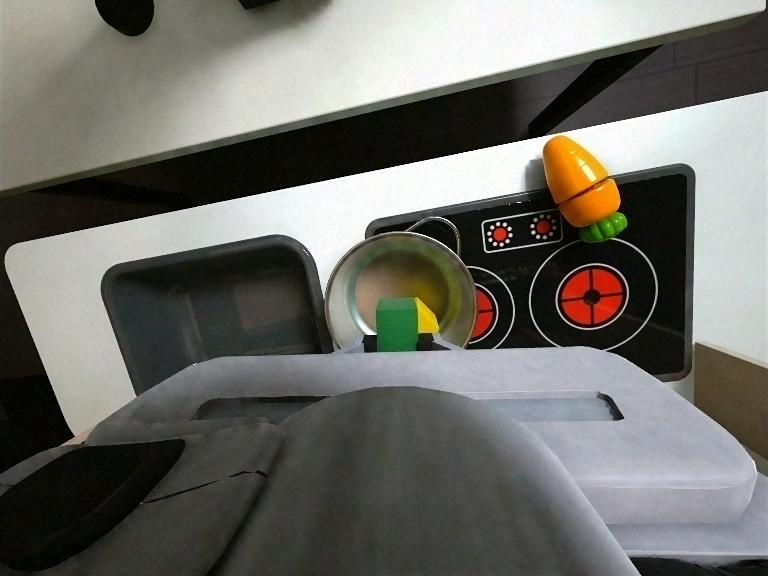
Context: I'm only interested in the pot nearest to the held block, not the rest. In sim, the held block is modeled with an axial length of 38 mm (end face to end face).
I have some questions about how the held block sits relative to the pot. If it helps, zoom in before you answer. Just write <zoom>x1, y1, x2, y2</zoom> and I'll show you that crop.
<zoom>300, 140, 560, 400</zoom>
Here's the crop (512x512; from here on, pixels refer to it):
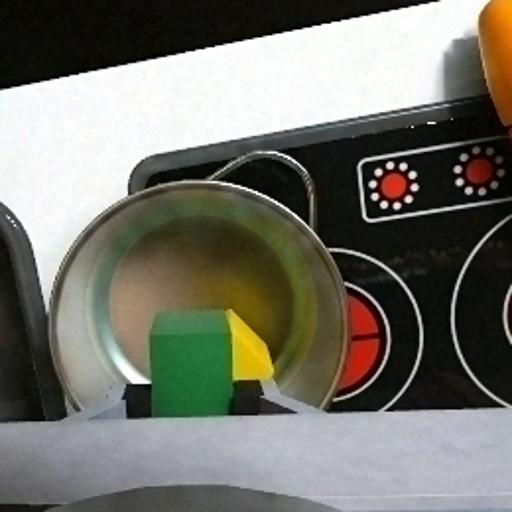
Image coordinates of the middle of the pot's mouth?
(195, 335)
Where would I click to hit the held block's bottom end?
(192, 358)
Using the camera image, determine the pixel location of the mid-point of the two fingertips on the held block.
(193, 400)
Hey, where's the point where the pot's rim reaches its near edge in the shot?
(220, 189)
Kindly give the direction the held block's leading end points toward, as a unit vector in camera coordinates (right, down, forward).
[0.05, -0.16, 0.99]
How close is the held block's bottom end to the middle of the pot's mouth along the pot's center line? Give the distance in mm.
Can't tell exactly from this far: probably 2 to 25 mm. A closer look would settle it.
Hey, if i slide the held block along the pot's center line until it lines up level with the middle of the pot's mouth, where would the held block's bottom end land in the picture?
(193, 353)
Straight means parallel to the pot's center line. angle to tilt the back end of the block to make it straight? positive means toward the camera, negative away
-2°
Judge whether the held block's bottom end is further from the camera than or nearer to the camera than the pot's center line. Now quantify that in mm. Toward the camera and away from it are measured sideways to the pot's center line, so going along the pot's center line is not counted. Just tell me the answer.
7.4 mm further
